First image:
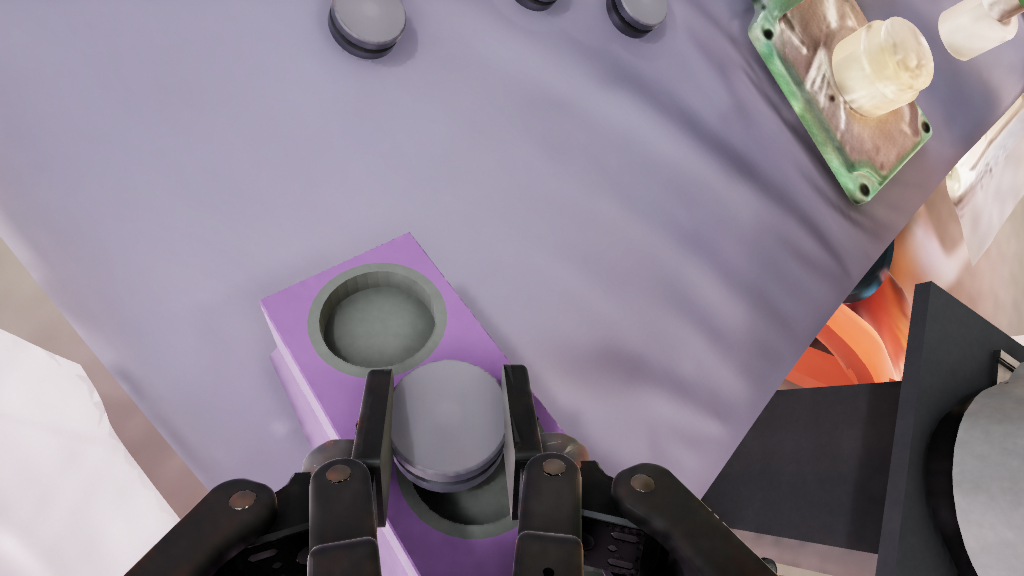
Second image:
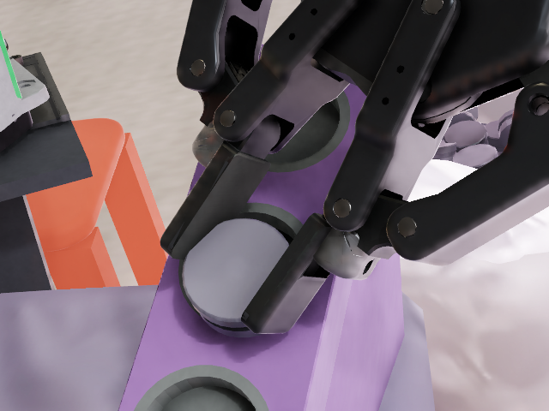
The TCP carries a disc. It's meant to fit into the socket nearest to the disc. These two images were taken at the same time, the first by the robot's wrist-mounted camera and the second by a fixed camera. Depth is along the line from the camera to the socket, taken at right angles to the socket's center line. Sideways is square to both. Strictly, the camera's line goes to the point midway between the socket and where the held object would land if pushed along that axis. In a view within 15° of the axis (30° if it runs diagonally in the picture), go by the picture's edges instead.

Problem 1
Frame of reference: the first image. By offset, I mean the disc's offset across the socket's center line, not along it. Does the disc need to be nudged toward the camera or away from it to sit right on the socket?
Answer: Toward it

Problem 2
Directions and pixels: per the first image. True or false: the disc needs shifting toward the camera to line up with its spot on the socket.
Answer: True

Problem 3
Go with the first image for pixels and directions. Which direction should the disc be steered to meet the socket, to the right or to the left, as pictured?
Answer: It should be steered to the right.
